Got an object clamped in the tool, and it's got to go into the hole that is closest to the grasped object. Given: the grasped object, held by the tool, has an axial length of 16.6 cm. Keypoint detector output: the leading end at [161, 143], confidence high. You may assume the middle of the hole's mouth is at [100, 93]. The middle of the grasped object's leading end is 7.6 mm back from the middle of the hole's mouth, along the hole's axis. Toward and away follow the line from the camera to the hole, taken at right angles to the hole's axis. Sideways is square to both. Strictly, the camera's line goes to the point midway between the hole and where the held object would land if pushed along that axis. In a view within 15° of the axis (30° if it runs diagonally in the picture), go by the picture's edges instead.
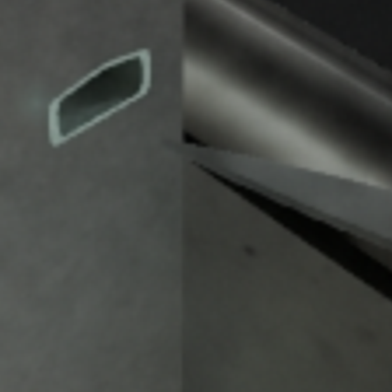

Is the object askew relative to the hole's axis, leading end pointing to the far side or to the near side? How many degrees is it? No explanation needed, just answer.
far side, 16.0°
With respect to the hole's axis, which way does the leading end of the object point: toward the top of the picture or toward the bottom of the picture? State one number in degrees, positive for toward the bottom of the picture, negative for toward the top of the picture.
13.1
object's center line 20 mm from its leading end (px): [343, 198]
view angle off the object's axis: 42.1°
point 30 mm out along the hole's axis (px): [372, 294]
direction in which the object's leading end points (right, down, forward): [-0.67, -0.12, 0.73]
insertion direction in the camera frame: [-0.69, -0.44, 0.57]
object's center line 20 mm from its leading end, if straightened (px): [346, 280]
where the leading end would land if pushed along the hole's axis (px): [99, 96]
